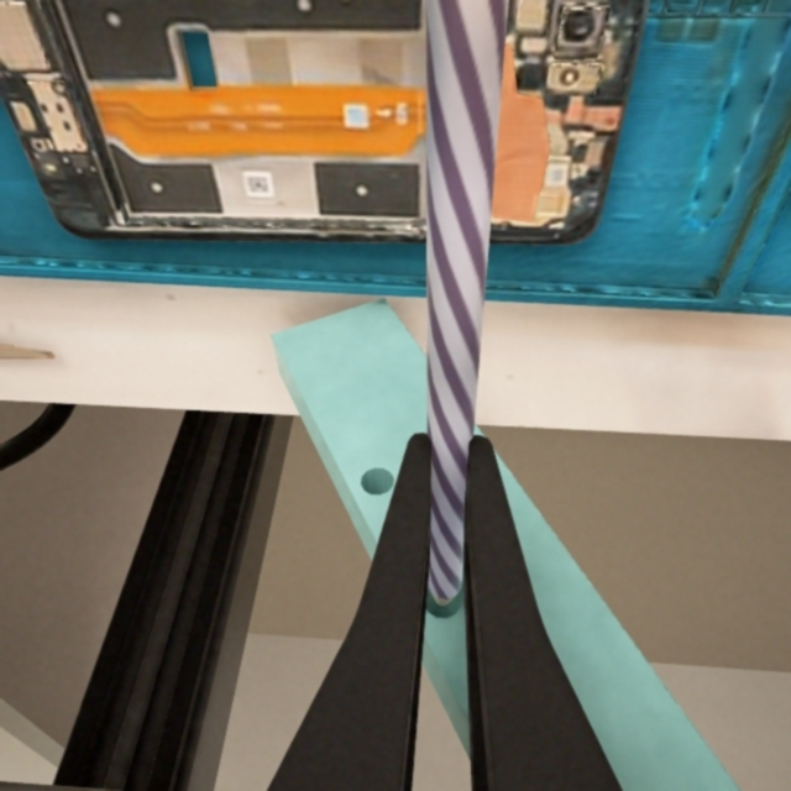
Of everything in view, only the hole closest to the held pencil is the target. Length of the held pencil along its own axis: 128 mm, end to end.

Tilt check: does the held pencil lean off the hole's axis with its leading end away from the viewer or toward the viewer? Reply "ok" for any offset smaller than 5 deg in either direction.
ok
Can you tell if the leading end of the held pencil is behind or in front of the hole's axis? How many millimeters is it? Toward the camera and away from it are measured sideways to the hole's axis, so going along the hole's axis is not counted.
in front, 2 mm
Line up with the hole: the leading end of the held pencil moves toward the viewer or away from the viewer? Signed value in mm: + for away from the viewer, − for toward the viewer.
2
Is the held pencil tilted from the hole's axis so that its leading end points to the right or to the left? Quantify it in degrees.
0 deg
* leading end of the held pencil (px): (442, 599)
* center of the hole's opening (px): (442, 599)
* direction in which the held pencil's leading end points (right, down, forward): [0.04, 0.66, 0.75]
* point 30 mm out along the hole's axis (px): (445, 533)
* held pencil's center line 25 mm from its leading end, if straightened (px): (445, 544)
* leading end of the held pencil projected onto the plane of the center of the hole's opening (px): (442, 607)
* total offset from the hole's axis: 2 mm
